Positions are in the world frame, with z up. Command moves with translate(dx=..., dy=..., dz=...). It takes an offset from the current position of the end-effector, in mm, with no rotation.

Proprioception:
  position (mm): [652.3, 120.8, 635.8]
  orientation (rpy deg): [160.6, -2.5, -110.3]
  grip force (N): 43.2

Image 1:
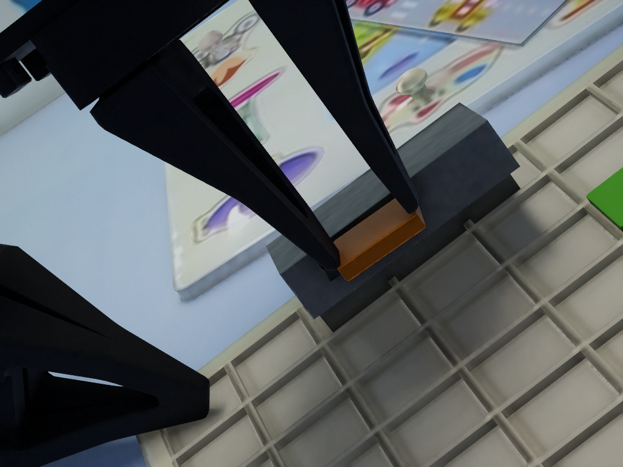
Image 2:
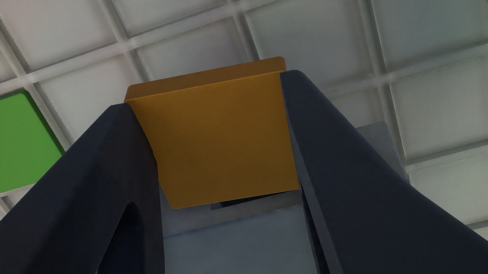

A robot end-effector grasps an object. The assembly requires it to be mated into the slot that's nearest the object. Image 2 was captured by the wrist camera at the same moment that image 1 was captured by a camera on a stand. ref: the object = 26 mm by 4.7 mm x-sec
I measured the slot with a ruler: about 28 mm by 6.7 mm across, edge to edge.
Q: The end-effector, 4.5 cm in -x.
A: translate(dx=-45.0, dy=0.0, dz=0.0)
